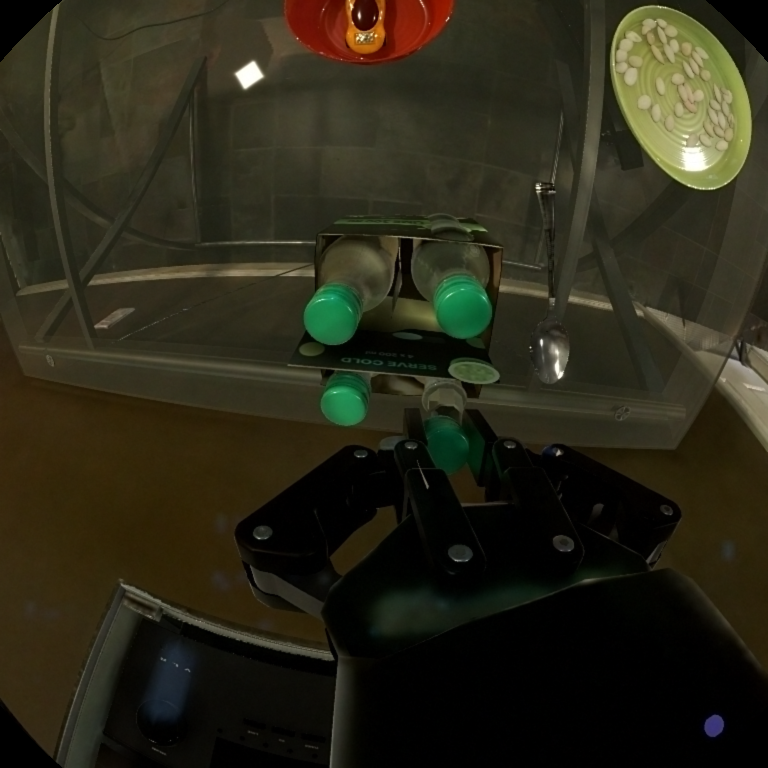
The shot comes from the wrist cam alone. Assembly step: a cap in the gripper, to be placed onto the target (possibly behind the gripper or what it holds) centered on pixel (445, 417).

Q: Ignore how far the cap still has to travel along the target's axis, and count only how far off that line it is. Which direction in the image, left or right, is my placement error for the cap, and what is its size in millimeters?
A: Left, 4.4 mm
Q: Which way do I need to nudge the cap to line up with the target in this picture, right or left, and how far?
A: Right, 4.4 mm
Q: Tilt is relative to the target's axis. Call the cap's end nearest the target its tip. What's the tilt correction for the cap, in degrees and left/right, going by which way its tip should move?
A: 8.9° right
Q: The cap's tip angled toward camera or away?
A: away
